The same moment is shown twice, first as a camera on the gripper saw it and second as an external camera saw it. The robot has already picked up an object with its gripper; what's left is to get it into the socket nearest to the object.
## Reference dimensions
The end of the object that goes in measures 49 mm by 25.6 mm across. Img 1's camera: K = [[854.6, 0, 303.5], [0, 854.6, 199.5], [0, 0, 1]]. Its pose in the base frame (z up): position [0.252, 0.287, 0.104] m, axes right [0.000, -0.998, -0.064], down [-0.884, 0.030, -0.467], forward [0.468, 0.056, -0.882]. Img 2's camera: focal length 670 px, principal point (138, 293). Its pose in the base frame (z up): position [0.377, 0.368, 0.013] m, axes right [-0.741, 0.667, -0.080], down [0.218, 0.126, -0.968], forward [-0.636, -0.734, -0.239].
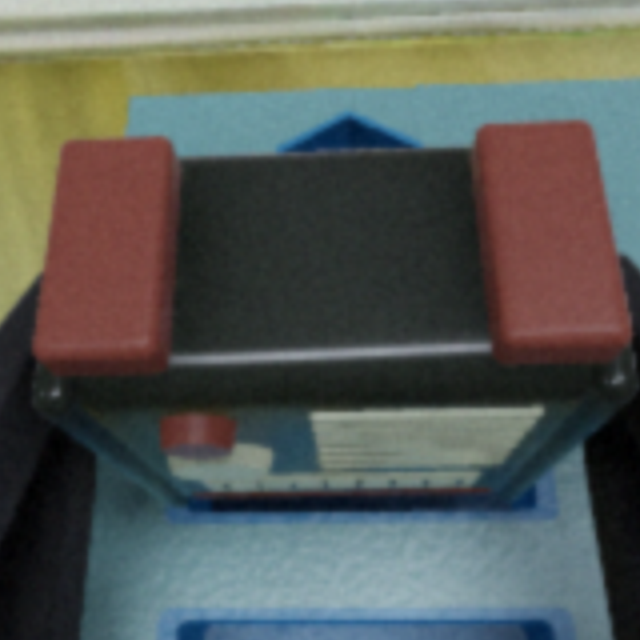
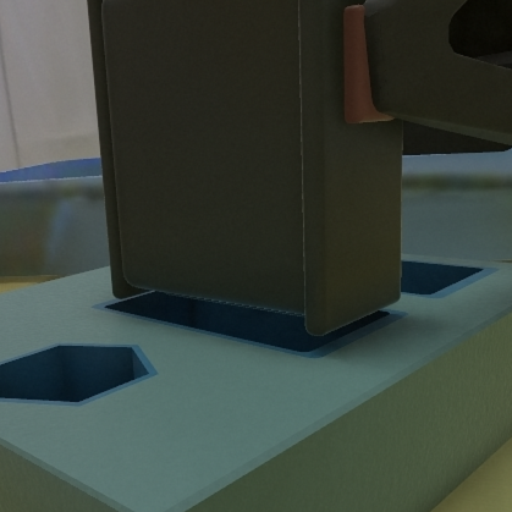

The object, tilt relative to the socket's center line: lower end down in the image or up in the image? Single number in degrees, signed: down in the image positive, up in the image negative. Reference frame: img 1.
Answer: -1

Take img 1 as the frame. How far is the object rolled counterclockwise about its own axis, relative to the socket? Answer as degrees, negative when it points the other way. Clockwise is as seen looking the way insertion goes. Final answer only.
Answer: 1

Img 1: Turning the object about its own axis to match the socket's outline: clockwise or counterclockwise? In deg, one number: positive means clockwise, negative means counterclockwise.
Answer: 1
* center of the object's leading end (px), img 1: (339, 415)
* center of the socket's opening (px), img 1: (357, 417)
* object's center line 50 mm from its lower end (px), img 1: (329, 292)
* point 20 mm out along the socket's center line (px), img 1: (355, 379)
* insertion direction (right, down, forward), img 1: [0.06, 0.47, 0.88]
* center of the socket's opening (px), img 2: (236, 309)
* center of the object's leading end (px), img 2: (245, 306)
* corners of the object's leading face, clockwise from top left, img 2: (113, 304), (196, 280), (400, 308), (320, 345)
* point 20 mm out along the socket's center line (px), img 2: (231, 205)
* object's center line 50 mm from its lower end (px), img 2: (234, 24)
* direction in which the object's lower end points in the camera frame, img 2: [0.08, 0.97, 0.23]
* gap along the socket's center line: 1.1 mm
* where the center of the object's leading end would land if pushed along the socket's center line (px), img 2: (246, 311)
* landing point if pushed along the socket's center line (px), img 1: (339, 417)

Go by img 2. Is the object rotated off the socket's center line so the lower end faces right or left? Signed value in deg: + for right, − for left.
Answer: 0

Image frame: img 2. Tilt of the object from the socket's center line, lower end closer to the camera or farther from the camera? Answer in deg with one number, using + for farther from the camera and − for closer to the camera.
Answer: -1

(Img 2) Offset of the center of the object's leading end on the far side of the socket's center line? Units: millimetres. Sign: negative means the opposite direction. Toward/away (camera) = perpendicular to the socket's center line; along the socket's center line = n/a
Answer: -1.7

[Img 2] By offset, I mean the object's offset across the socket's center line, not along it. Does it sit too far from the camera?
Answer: No.
